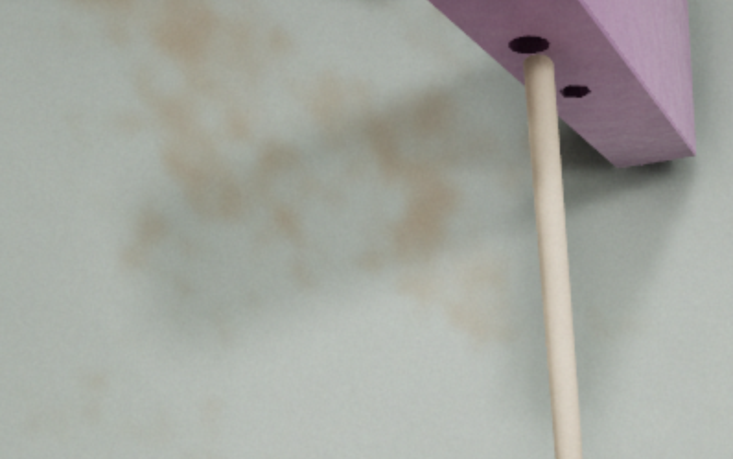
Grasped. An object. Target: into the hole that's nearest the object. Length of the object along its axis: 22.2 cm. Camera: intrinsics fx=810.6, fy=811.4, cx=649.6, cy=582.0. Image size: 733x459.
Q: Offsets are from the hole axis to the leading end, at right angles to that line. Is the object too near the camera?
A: No

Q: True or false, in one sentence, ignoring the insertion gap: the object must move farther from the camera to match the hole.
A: False, it must not move farther from the camera.

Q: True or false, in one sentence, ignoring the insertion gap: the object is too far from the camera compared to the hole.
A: True, it is too far from the camera.

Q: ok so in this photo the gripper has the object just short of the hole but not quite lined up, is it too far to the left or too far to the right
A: too far to the right
